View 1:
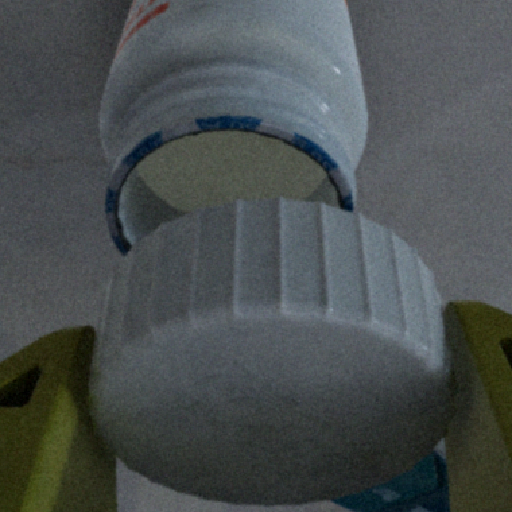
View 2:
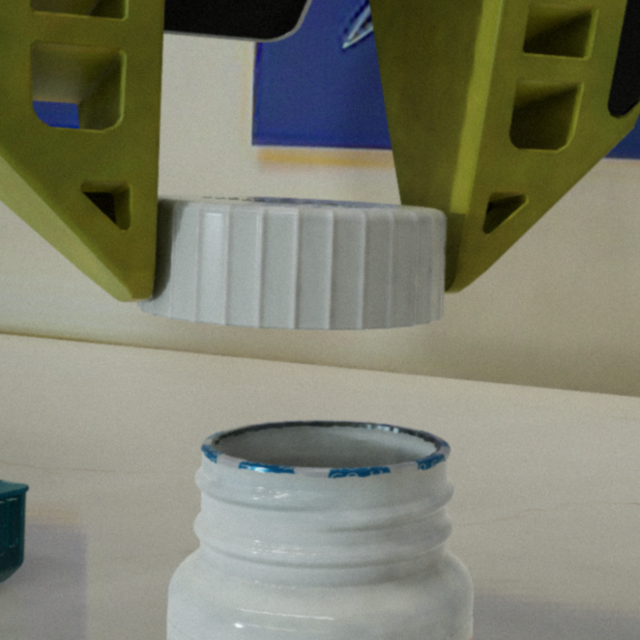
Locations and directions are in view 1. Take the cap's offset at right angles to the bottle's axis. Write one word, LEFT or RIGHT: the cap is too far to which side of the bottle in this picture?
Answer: RIGHT

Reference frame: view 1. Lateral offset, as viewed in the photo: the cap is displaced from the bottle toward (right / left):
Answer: Right

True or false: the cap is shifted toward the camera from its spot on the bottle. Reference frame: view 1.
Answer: True

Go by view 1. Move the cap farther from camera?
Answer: Yes
